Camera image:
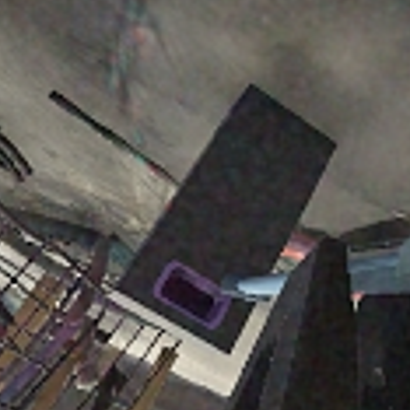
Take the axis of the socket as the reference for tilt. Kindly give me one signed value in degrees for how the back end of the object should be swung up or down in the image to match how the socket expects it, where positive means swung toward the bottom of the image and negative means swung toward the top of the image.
-2°
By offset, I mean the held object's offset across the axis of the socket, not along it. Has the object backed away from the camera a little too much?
Yes
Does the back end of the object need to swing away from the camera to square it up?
Yes
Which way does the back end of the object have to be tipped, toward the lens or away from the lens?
Away from the lens
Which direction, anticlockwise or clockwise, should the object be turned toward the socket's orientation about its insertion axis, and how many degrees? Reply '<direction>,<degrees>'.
clockwise,16
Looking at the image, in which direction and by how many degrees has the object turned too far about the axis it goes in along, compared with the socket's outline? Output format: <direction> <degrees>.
counterclockwise 16
